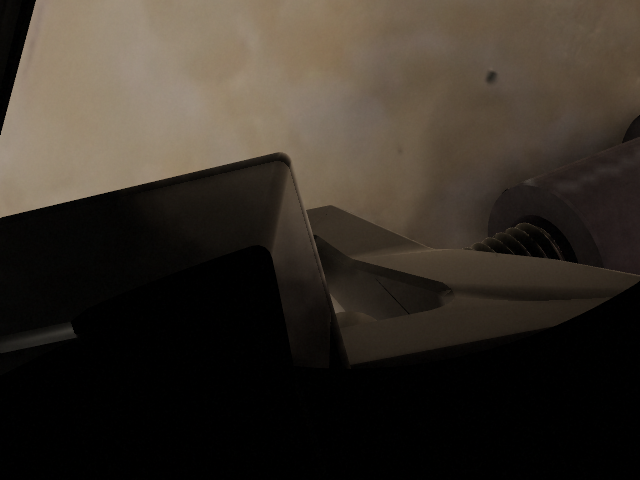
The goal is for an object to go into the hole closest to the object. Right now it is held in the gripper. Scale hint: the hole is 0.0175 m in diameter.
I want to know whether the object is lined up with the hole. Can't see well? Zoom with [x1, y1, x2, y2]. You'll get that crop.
[380, 120, 640, 380]
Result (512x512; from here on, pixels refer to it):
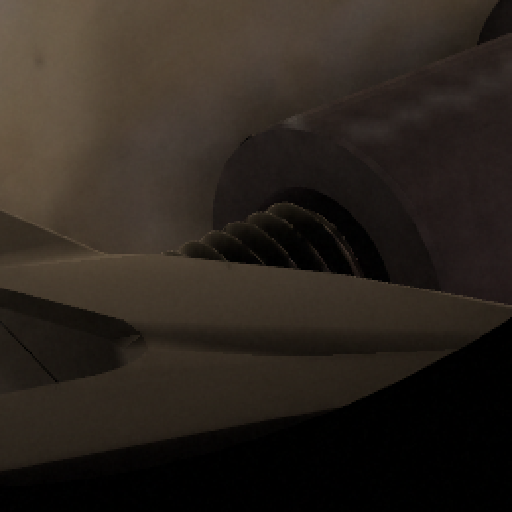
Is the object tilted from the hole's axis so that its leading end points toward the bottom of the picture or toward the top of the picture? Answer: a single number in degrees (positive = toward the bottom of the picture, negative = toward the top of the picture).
0
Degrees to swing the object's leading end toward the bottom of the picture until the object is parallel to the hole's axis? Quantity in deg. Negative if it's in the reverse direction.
0
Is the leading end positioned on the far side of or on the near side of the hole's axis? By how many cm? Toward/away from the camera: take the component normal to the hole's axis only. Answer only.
1.08 cm to the near side
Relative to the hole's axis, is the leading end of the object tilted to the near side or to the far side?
Near side
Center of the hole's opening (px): (318, 281)
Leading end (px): (330, 272)
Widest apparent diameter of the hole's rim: 201 px
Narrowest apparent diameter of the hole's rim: 125 px
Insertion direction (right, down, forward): [0.87, -0.32, 0.38]
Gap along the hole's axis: 0.69 cm
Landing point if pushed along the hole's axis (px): (393, 244)
